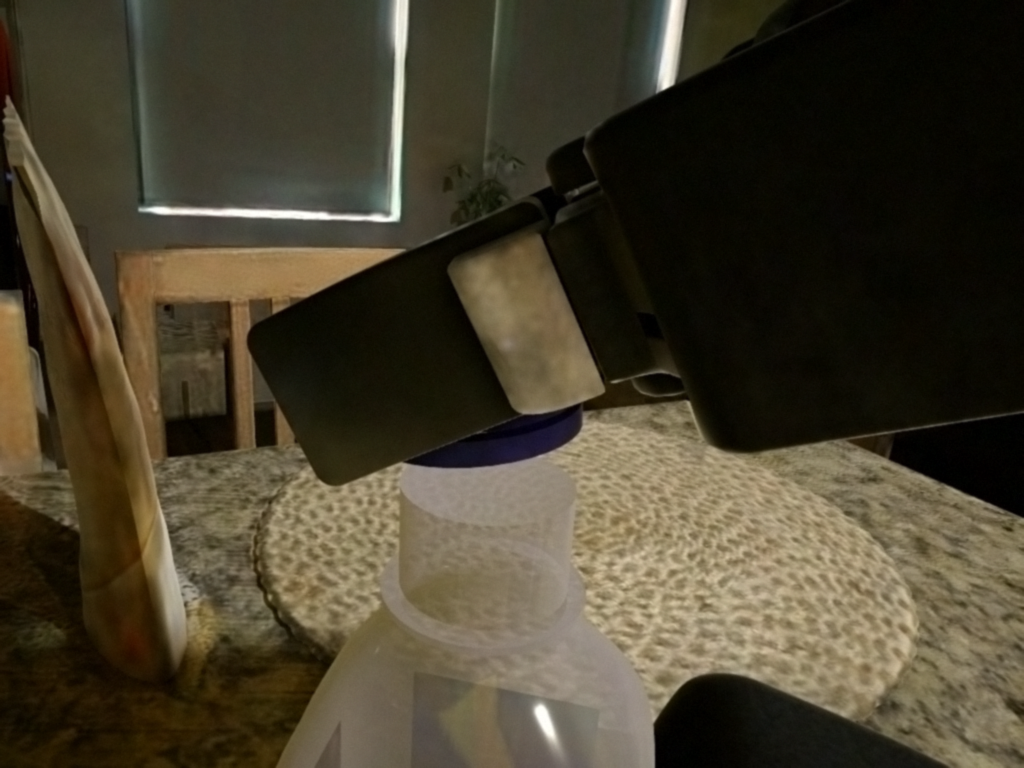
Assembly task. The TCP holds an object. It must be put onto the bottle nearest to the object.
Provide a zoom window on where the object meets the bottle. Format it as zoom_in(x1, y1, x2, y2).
zoom_in(290, 300, 710, 720)
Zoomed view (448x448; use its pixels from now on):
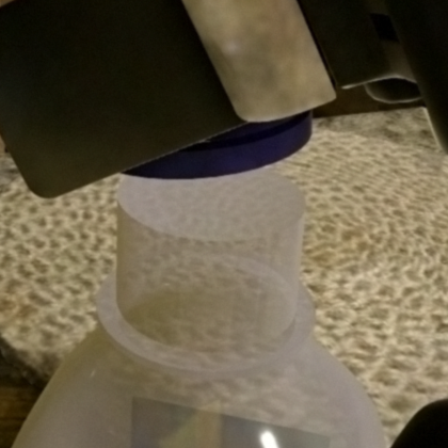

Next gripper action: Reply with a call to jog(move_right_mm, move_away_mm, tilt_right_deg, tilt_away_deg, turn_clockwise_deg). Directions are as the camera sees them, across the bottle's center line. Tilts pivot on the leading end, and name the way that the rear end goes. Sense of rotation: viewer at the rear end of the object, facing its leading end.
jog(2.5, -0.3, 8, -1, 0)

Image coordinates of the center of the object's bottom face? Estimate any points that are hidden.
x=198, y=134

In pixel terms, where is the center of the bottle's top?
x=212, y=193

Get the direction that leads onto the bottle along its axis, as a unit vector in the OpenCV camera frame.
[-0.08, 0.95, 0.30]

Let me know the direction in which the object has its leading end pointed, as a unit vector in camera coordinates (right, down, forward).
[0.05, 0.95, 0.29]

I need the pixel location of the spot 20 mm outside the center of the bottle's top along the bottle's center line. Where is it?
x=223, y=54

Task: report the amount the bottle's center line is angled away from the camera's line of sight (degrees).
65°

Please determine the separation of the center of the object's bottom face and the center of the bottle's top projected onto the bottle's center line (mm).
9 mm

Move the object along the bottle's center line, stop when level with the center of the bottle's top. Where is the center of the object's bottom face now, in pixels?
x=194, y=191

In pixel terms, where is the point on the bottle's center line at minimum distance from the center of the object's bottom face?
x=216, y=136

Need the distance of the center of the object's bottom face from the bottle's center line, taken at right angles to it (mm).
3 mm
